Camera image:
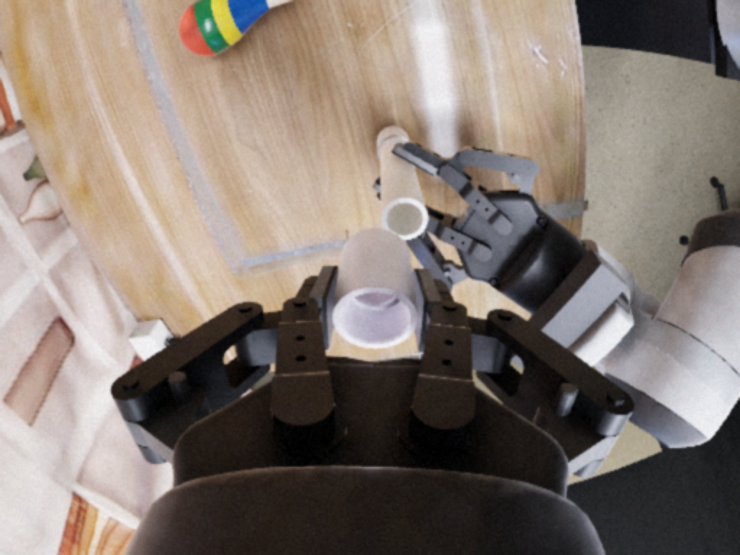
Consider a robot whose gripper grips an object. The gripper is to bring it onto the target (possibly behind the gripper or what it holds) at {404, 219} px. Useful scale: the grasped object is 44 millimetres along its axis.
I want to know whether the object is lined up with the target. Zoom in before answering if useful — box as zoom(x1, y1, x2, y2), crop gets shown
zoom(290, 160, 480, 350)
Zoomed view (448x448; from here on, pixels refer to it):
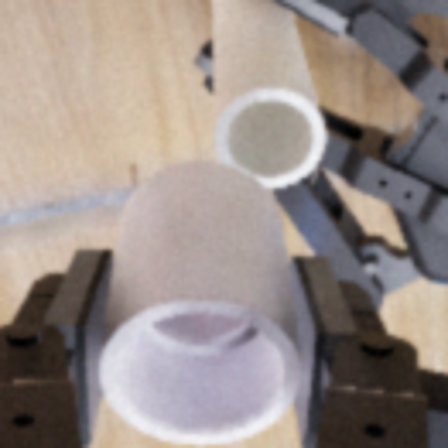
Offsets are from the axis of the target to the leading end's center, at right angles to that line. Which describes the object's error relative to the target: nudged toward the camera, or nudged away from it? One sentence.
It's nudged away from the camera.
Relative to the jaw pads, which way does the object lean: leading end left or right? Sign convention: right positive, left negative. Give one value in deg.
-1
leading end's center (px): (201, 231)
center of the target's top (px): (270, 140)
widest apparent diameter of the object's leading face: 163 px
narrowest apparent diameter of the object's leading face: 135 px
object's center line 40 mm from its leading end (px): (200, 363)
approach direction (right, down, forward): [0.03, -0.59, 0.81]
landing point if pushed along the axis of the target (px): (203, 156)
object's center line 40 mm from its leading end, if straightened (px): (198, 361)
